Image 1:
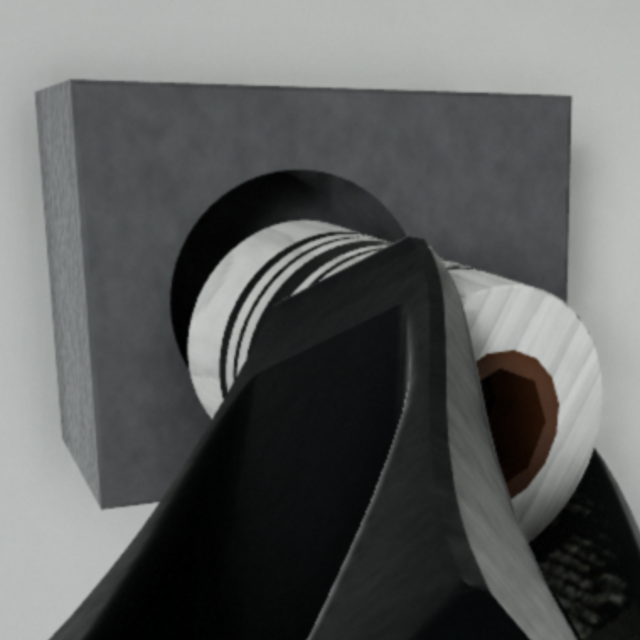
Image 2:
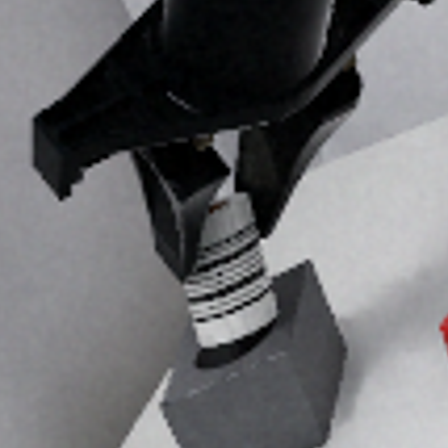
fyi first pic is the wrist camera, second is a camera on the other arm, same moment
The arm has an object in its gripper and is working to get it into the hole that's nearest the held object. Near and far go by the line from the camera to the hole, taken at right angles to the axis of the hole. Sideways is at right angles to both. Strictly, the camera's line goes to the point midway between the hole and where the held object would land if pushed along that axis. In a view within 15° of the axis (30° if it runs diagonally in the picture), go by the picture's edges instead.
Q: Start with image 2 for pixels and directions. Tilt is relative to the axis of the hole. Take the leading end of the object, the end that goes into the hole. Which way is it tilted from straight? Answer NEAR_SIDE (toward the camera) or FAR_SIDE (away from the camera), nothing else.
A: NEAR_SIDE
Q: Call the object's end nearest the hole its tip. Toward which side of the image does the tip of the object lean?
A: Left
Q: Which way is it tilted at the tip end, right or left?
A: left
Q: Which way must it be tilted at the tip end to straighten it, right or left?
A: right
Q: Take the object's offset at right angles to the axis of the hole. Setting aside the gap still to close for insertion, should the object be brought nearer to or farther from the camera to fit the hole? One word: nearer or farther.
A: farther
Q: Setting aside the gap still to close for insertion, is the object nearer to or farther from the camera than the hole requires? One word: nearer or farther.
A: nearer
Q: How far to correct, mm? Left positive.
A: 3 mm
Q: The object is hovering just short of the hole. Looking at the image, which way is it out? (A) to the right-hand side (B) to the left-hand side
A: A
